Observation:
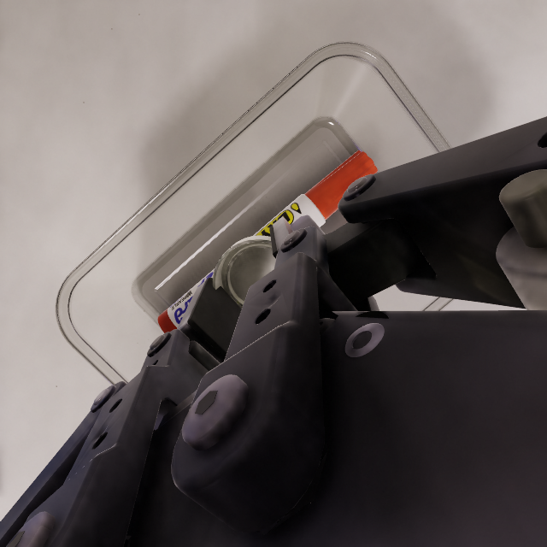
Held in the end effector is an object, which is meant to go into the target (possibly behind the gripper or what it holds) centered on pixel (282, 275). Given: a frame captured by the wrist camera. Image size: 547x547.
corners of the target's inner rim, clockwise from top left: [40, 308], [353, 23], [515, 243], [222, 484]
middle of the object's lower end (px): [260, 276]
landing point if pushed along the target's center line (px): [260, 273]
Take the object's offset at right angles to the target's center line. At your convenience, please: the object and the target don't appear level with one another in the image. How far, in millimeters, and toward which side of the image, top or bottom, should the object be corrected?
Toward the bottom, 1 mm
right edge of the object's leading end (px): [302, 277]
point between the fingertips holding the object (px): [258, 270]
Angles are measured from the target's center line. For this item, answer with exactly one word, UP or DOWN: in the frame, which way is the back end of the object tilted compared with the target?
DOWN
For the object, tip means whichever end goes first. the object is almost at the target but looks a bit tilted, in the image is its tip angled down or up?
its tip is angled up.
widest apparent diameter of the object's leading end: 83 px
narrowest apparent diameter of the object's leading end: 79 px
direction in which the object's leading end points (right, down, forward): [0.03, -0.27, 0.96]
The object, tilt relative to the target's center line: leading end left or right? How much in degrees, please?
right, 4.3 degrees
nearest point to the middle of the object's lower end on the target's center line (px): [283, 278]
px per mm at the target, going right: 2.5
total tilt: 8.3 degrees
